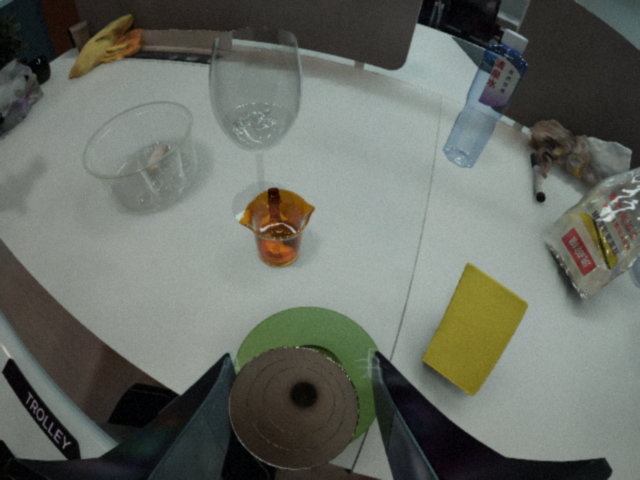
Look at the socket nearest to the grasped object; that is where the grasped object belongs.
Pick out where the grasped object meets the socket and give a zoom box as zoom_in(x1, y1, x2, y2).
zoom_in(220, 230, 460, 470)
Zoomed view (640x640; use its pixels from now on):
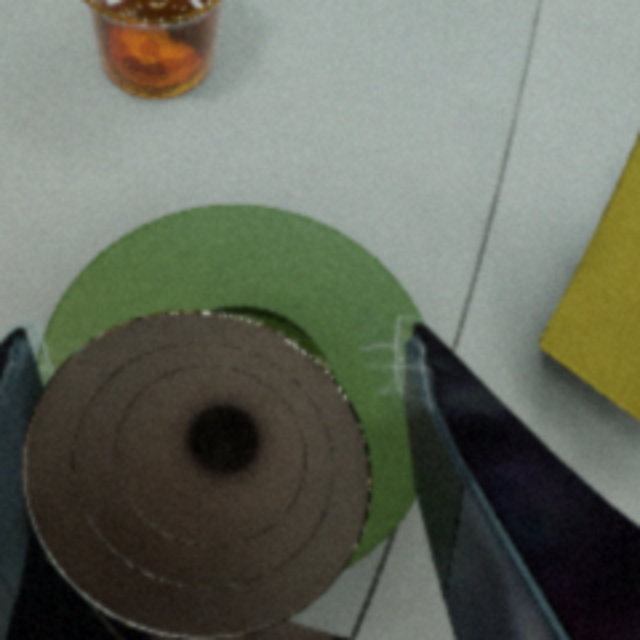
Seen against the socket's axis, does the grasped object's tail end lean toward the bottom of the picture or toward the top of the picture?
Down
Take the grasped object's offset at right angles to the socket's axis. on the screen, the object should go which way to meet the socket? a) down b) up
b
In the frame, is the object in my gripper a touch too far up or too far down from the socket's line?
down
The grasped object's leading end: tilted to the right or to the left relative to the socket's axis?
Right
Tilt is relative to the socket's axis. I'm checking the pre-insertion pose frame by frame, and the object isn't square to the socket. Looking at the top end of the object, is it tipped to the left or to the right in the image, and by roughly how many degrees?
To the left, about 7°
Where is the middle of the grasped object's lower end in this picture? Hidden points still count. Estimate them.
[244, 407]
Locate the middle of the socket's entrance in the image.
[240, 395]
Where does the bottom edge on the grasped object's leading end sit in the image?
[245, 498]
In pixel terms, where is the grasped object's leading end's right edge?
[340, 408]
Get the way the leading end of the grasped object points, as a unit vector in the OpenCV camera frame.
[0.02, 0.39, 0.92]
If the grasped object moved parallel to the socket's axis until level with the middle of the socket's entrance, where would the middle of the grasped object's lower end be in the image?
[242, 410]
